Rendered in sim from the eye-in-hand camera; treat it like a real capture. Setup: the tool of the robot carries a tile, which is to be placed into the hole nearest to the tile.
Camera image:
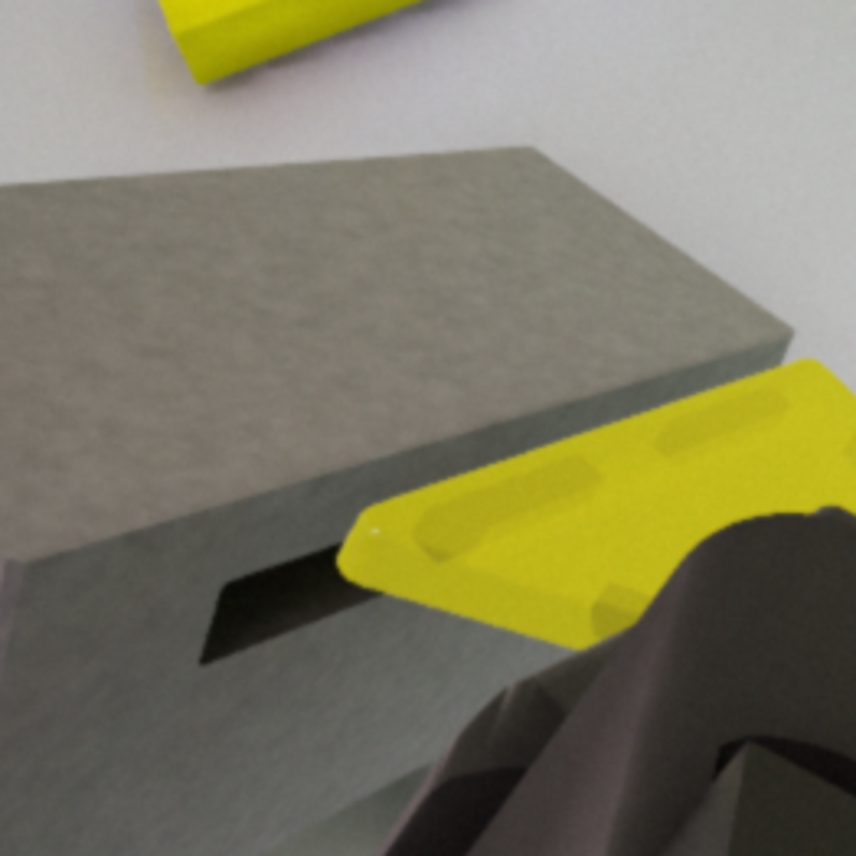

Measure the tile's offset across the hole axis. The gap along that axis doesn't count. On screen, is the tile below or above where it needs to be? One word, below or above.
above
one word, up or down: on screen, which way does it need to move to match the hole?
down
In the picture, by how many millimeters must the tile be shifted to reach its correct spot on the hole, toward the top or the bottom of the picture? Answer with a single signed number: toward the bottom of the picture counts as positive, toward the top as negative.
+13.5 mm
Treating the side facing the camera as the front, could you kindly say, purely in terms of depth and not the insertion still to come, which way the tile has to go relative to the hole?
Toward the back
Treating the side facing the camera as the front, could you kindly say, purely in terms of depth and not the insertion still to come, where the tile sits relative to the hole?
In front of it
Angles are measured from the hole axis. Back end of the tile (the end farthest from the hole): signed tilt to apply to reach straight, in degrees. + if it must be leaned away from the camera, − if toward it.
-6°
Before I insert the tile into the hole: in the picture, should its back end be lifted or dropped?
Lifted
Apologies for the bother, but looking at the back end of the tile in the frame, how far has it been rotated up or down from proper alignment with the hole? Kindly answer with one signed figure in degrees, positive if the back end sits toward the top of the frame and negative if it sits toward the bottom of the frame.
-7°
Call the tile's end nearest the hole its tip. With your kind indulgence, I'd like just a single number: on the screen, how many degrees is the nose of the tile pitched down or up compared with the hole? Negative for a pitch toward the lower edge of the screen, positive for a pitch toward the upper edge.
+7°
